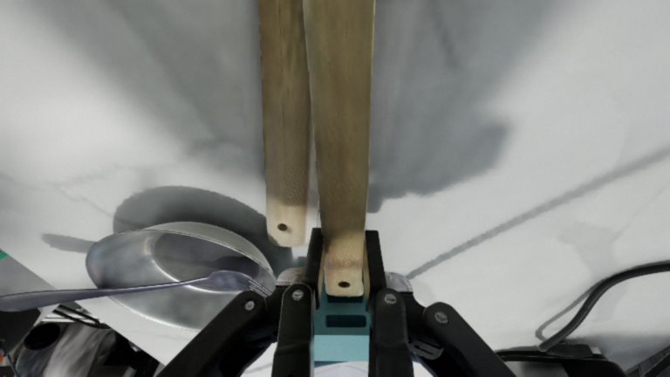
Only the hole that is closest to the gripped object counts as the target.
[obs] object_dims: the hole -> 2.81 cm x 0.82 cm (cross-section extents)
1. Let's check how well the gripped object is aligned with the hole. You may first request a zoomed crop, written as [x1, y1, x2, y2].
[280, 210, 410, 340]
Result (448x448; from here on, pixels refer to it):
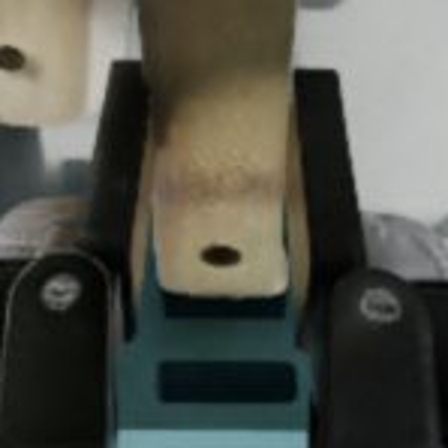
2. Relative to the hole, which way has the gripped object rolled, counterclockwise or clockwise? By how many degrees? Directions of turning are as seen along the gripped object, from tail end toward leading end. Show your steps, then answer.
Across its leading end, its midline runs from (181, 284) to (266, 286)
Matched to the hole, that would run from (181, 285) to (266, 285)
So it's rolled about 2° clockwise
=> clockwise, 2°
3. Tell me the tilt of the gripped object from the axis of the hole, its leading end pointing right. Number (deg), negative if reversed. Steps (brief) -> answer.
Leading end at (223, 285)
50 mm back along its center line: (222, 148)
If it were straight, that would be at (223, 132)
The difference has a component of 0.9 px left
At about 5.69 px/mm, that's 0.9 / 5.69 = 0.2 mm
Its tail end leans asin(0.2 / 50) = 0° that way
=> 0
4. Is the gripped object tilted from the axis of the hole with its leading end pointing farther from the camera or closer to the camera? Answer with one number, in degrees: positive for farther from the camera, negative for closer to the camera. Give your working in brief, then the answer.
If it were straight, the gripped object would be seen about 30° from end-on
It's seen about 26° from end-on
Its tail end leans 30 - 26 = 4° closer to the camera, so its leading end points farther from the camera
=> 4
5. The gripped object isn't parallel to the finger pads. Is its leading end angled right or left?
right
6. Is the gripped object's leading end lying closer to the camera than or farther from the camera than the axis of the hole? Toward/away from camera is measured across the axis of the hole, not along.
farther
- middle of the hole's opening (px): (224, 300)
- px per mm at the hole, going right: 4.7
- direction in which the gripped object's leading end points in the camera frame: [0.03, 0.76, 0.65]
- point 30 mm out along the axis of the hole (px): (224, 217)
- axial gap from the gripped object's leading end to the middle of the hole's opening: 3.0 mm
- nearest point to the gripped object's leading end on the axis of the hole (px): (224, 292)
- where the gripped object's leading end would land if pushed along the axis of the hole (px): (223, 292)
